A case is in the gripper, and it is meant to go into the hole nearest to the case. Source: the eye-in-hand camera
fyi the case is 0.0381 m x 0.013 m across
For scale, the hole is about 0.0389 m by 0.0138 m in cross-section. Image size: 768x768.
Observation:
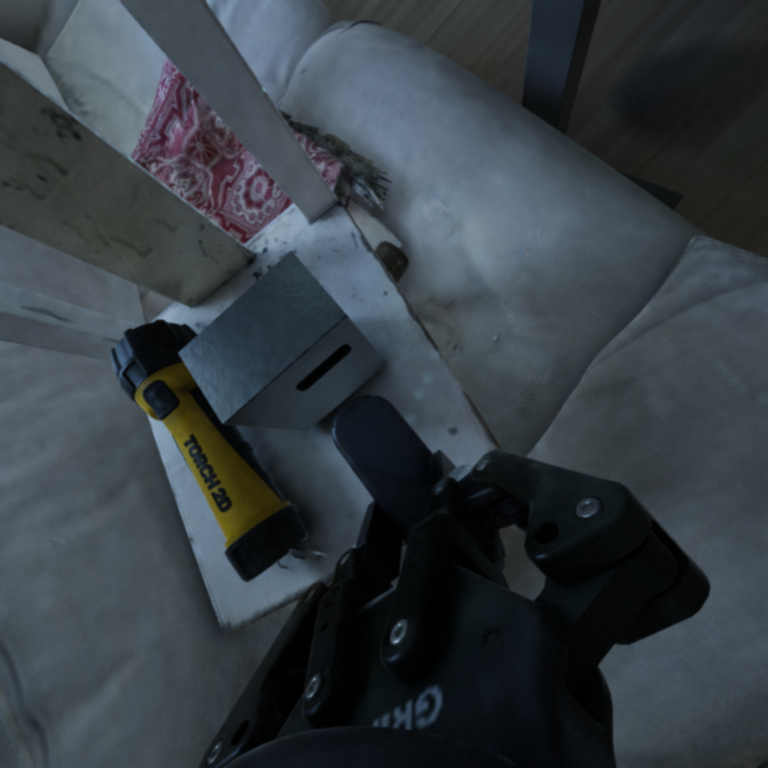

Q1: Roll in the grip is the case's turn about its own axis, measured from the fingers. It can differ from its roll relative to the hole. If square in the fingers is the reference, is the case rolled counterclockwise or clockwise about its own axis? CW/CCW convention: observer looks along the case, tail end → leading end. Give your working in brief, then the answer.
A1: Across its leading end, its midline runs from (335, 415) to (361, 394)
Square in the fingers, that would run from (336, 415) to (359, 394)
So it's rolled about 18° clockwise
Answer: Clockwise

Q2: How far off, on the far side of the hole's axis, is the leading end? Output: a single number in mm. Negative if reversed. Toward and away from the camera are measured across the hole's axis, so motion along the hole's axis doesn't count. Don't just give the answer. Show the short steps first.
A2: Leading end at (348, 404), hole at (324, 368)
Gap along the axis ≈ 25.0 mm
Pushed straight in, it lands at (322, 372)
Its miss has a component of 2.7 px farther from the camera
Scale that way ≈ 0.73 px/mm
Offset = 2.7 / 0.73 = 3.7 mm
Answer: 3.7

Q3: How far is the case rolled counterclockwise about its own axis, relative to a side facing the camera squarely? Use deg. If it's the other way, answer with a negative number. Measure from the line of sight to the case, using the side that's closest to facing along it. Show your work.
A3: Across its leading end, its midline runs from (335, 415) to (361, 394)
Square to the camera, that would run from (334, 415) to (361, 394)
So it's rolled about 1° counterclockwise
Answer: 1

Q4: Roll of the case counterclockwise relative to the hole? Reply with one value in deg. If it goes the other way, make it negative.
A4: -9

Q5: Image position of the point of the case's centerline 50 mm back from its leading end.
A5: (404, 477)

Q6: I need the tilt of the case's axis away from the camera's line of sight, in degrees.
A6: 74 deg

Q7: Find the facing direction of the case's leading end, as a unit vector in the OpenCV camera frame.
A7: [-0.61, -0.74, 0.26]

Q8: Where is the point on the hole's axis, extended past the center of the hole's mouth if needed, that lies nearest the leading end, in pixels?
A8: (349, 401)
